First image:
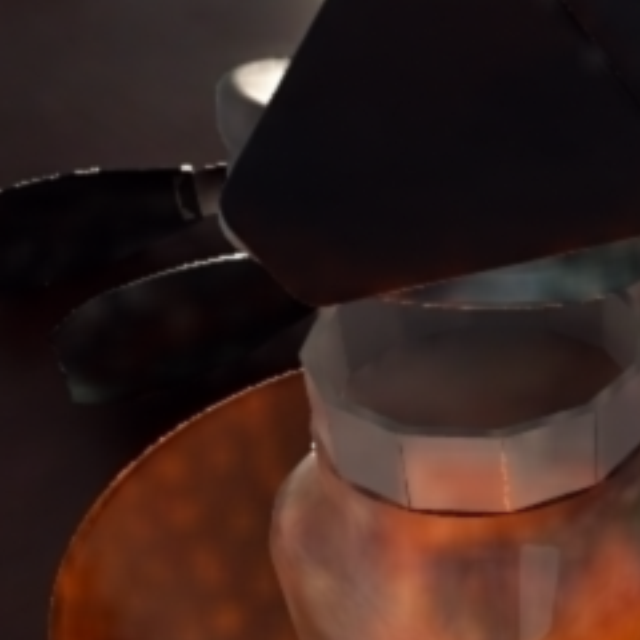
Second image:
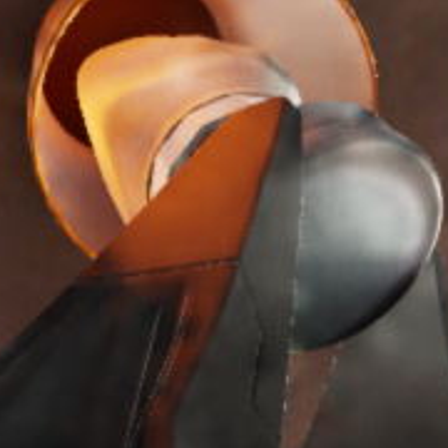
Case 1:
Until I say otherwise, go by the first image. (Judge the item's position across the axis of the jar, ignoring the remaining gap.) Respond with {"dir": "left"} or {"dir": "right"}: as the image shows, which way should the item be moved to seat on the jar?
{"dir": "right"}

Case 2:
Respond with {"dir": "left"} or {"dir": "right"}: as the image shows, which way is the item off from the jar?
{"dir": "left"}

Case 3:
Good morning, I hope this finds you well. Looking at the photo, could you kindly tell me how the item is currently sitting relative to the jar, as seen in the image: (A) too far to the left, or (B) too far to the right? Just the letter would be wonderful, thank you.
A

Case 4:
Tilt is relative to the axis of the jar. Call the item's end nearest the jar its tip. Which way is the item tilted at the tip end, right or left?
Left

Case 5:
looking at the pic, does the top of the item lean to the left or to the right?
right

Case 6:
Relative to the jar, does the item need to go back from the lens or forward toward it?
Forward toward the lens, 2.9 mm.

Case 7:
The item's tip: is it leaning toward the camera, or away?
toward
